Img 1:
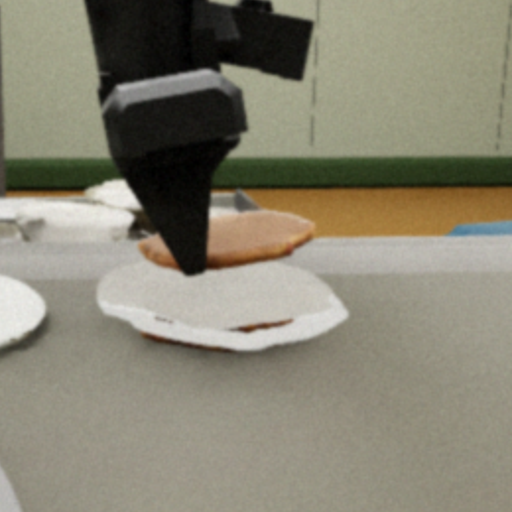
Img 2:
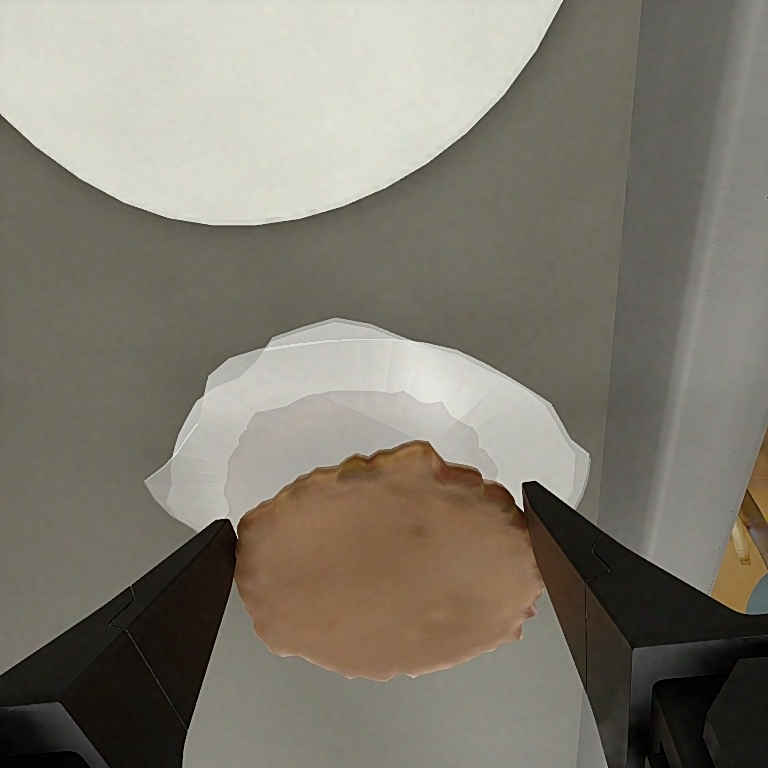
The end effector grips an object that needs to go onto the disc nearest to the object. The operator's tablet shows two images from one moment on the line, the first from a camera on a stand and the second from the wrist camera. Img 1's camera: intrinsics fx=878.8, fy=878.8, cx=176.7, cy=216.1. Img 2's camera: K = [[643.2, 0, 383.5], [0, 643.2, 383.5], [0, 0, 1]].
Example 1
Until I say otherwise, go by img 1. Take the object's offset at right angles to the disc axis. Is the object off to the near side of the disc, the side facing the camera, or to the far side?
far
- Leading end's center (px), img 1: (225, 245)
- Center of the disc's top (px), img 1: (214, 284)
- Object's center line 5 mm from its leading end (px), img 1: (224, 236)
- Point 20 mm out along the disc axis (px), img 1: (215, 249)
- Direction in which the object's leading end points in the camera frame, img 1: [0.16, 0.96, 0.23]
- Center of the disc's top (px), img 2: (367, 499)
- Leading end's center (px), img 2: (385, 567)
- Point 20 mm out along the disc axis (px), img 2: (366, 554)
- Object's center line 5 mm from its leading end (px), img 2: (385, 580)
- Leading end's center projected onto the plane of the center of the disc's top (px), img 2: (385, 509)
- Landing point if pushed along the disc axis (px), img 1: (224, 281)

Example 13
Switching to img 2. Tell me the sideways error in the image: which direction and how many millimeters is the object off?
Right, 6 mm

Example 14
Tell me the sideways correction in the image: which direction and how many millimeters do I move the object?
Left, 6 mm

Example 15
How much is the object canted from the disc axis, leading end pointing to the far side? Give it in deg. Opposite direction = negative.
10

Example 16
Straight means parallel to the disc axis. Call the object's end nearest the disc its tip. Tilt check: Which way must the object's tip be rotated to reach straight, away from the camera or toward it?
The tip must be rotated 10° toward the camera.
